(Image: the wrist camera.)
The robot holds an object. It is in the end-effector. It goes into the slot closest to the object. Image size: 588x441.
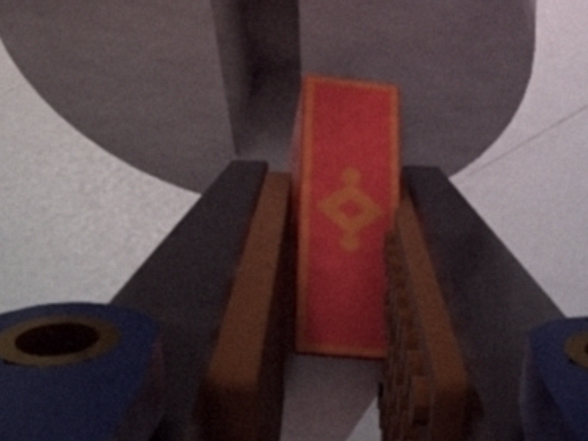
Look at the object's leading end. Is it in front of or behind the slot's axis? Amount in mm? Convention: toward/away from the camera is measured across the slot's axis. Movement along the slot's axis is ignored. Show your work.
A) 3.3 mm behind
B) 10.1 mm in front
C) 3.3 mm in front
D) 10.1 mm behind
Leading end at (322, 188), slot at (260, 65)
Gap along the axis ≈ 20.6 mm
Pushed straight in, it lands at (339, 63)
Its miss has a component of 16.3 px toward the viewer
Scale that way ≈ 5.0 px/mm
Offset = 16.3 / 5.0 = 3.3 mm
Answer: C

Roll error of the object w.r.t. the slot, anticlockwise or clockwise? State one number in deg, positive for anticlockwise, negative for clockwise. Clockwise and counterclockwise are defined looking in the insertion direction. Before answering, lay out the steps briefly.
Across its leading end, its midline runs from (283, 184) to (361, 192)
Matched to the slot, that would run from (282, 187) to (362, 189)
So it's rolled about 9° clockwise
Answer: -9

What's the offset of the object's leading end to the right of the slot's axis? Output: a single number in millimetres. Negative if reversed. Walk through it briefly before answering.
Leading end at (322, 188), slot at (260, 65)
Gap along the axis ≈ 20.6 mm
Pushed straight in, it lands at (339, 63)
Its miss has a component of 77.6 px to the right
Scale that way ≈ 7.14 px/mm
Offset = 77.6 / 7.14 = 10.9 mm
Answer: 10.9

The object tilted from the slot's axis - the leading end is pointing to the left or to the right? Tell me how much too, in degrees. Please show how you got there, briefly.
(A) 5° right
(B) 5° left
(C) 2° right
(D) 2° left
Leading end at (322, 188)
30 mm back along its center line: (316, 407)
If it were straight, that would be at (293, 403)
The difference has a component of 23.0 px to the right
At about 8.44 px/mm, that's 23.0 / 8.44 = 2.7 mm
Its tail end leans asin(2.7 / 30) = 5° that way, so its leading end points to the left
Answer: B
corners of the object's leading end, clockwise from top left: (304, 72), (400, 84), (335, 267), (268, 261)
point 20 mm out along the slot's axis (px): (239, 184)
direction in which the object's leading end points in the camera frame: [0.02, -0.94, 0.33]
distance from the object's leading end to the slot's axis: 11.3 mm
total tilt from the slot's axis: 5°
